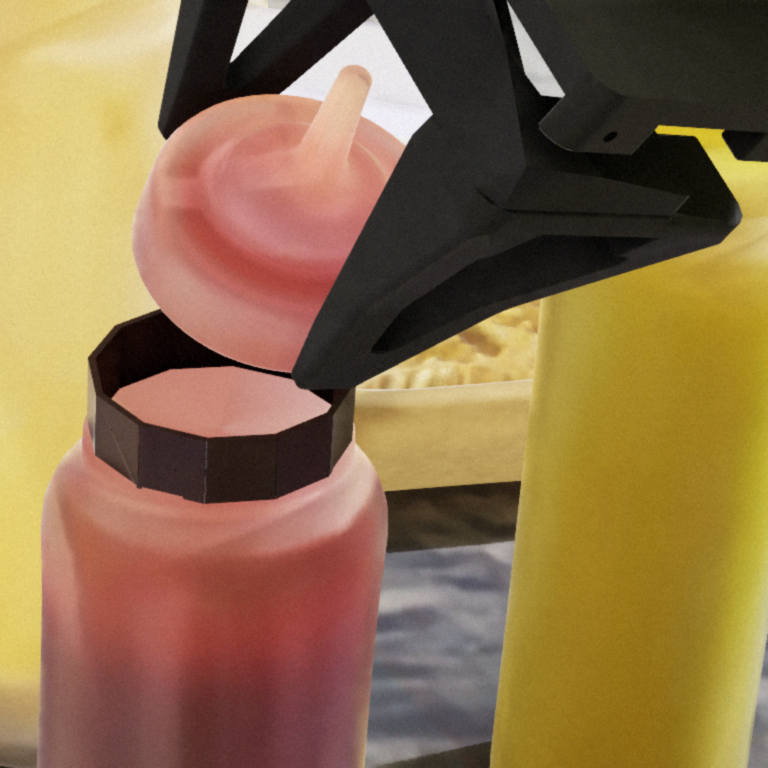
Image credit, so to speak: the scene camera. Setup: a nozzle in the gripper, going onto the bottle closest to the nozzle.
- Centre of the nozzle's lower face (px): (280, 257)
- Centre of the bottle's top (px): (220, 368)
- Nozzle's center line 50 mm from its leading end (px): (353, 87)
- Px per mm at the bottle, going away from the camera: 2.8
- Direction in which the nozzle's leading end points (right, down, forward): [-0.28, 0.55, 0.79]
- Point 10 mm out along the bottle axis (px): (223, 322)
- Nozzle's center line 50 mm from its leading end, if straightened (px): (295, 9)
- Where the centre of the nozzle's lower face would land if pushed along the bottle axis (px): (274, 356)
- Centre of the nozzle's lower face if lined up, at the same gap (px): (225, 268)

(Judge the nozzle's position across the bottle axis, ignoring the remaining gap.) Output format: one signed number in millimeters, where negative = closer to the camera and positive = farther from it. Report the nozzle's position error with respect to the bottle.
5

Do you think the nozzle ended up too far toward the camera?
No

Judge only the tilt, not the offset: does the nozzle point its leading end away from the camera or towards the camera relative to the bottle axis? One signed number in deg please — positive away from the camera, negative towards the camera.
23

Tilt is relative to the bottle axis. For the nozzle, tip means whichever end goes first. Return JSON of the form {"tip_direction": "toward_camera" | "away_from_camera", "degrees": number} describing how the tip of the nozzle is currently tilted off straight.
{"tip_direction": "away_from_camera", "degrees": 23}

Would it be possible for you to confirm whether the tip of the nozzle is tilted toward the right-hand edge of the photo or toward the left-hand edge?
It is tilted toward the left-hand edge.

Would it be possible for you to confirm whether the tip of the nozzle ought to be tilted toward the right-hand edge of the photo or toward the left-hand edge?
It ought to be tilted toward the right-hand edge.
